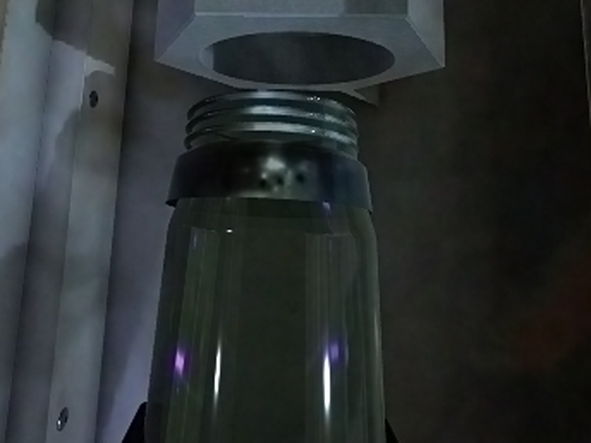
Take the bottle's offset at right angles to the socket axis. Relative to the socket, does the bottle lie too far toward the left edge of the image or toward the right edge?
It lies too far toward the left edge.
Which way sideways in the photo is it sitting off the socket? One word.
left
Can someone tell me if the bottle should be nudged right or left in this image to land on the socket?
It should be nudged right.
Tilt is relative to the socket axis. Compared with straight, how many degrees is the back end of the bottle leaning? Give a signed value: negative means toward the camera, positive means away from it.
-11°
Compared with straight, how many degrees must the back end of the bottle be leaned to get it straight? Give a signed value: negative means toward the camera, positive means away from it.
+11°
